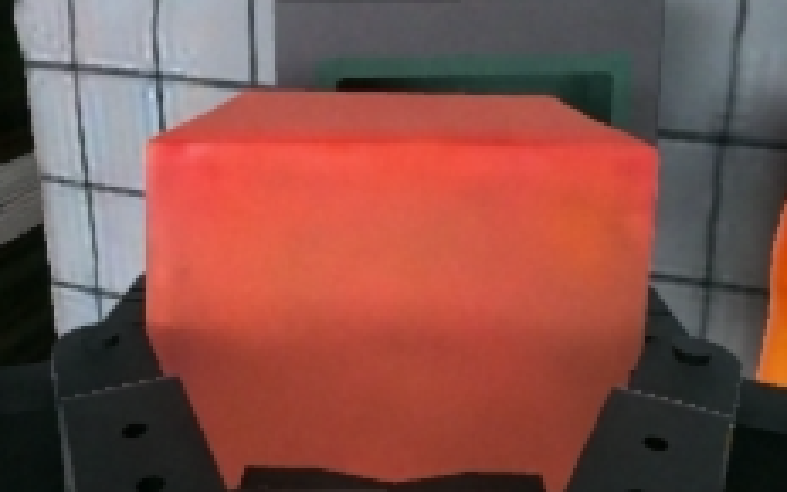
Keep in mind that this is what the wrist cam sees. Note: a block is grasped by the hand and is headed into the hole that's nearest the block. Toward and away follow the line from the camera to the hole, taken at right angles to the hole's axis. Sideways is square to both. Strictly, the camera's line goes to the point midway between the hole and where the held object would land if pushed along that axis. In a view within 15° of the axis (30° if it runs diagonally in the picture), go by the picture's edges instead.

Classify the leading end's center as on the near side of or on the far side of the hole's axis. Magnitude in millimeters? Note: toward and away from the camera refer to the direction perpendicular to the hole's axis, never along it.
Near side, 11.3 mm
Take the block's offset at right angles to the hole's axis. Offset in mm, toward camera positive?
11.3 mm
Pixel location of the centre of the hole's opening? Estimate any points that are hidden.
(474, 210)
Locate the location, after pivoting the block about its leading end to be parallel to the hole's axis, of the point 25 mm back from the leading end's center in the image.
(412, 292)
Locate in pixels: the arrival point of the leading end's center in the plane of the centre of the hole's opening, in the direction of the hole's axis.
(383, 212)
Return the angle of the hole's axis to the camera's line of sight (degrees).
23 deg
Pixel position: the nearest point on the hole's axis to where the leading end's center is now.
(497, 242)
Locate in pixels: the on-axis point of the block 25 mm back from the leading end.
(394, 284)
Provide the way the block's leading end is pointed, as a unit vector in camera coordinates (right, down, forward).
[0.01, -0.12, 0.99]
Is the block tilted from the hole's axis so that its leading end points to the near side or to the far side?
Far side
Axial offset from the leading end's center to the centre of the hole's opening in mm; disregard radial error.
22.6 mm
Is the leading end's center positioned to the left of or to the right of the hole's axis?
Left
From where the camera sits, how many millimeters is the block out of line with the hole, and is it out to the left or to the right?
20.7 mm, to the left
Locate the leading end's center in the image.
(394, 245)
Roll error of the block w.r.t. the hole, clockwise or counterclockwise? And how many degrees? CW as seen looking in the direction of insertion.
Clockwise, 2 deg
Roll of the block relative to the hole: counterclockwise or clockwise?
Clockwise
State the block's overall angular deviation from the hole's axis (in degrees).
9 deg
